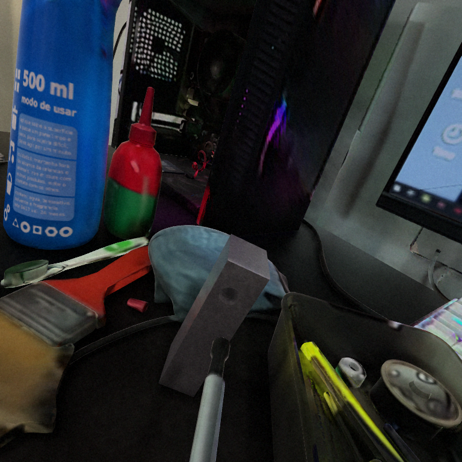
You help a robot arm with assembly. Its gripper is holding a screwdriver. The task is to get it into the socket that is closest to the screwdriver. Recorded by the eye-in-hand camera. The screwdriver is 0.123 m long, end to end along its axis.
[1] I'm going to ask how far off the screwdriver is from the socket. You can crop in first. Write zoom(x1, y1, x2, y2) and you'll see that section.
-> zoom(130, 250, 290, 410)
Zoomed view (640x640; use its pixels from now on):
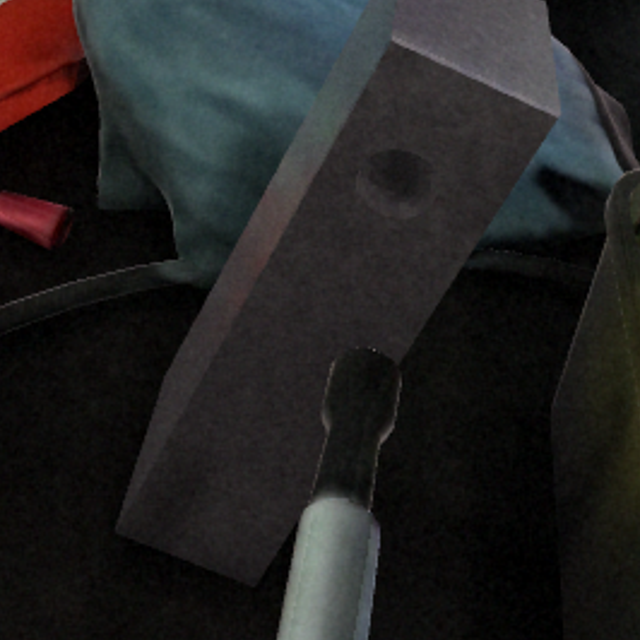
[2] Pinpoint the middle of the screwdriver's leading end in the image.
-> (366, 369)
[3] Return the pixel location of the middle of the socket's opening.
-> (397, 184)
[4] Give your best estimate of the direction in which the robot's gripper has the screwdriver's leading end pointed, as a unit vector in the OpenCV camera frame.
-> [0.10, -0.45, 0.89]
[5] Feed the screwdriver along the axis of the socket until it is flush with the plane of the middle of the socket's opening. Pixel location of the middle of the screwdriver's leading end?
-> (387, 183)
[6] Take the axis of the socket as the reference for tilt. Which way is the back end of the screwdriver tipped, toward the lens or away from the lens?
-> Away from the lens
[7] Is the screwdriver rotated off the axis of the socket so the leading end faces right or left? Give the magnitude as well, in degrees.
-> 2° right
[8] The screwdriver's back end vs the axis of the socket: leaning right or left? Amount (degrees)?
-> 2° left
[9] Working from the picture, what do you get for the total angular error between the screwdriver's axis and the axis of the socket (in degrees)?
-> 5
